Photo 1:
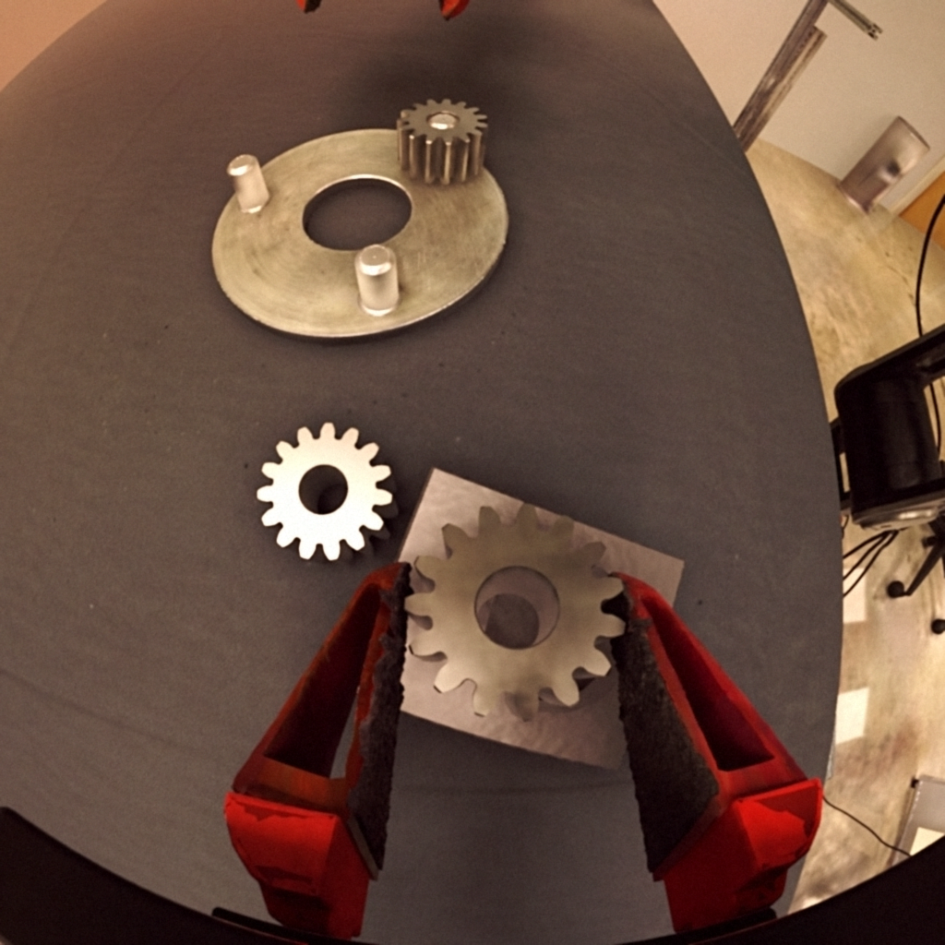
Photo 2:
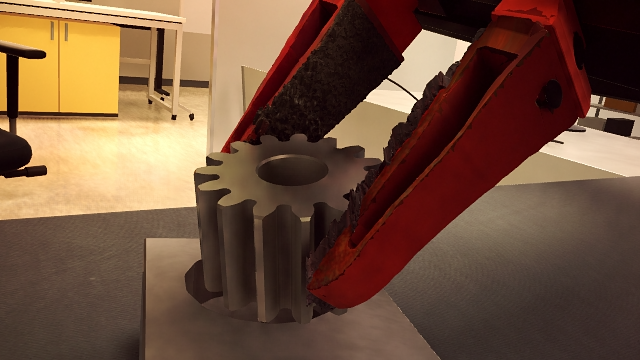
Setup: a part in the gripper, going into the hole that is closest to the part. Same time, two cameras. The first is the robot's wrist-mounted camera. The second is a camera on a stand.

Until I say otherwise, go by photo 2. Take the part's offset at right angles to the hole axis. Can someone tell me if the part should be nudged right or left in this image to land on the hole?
It should be nudged left.
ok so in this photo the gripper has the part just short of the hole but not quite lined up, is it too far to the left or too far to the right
too far to the right
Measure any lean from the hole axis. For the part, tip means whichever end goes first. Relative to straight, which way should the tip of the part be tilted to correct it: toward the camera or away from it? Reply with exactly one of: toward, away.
toward
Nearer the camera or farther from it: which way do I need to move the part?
Farther from it.
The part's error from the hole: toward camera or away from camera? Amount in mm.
Toward camera, 17 mm.
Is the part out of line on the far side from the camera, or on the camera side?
On the camera side, 17 mm.
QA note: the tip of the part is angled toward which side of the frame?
Right
